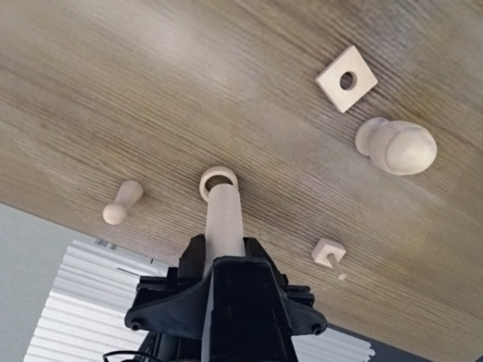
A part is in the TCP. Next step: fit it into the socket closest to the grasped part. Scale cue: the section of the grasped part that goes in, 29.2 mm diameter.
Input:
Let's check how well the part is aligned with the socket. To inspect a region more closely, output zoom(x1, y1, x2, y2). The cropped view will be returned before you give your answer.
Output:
zoom(140, 130, 290, 280)
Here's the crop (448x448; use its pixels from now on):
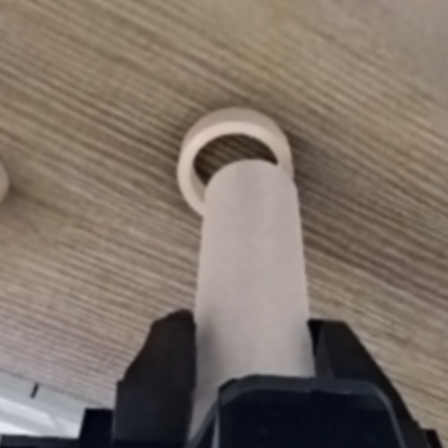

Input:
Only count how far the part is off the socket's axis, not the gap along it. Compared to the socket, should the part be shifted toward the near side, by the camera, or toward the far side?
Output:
Toward the far side, 5.6 mm.

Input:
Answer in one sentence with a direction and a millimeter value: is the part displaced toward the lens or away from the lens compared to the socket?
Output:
It is displaced 5.6 mm toward the lens.

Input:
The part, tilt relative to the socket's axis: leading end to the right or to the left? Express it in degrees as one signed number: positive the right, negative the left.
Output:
+1

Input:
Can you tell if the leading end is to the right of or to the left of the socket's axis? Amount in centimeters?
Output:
Right, 0.51 cm

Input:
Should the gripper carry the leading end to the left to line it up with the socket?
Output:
Yes

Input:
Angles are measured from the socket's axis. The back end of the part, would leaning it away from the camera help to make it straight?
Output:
No

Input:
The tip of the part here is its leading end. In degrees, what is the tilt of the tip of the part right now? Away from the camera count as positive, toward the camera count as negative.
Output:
-8°
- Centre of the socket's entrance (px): (235, 175)
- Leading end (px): (251, 198)
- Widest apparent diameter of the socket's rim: 90 px
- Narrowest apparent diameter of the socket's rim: 81 px
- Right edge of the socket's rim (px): (280, 174)
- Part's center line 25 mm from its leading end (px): (251, 246)
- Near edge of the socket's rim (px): (234, 133)
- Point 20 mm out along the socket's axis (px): (235, 200)
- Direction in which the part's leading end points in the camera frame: [-0.06, -0.51, 0.86]
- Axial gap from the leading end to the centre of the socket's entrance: 3.01 cm
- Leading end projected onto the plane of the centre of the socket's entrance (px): (249, 160)
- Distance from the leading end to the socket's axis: 0.76 cm
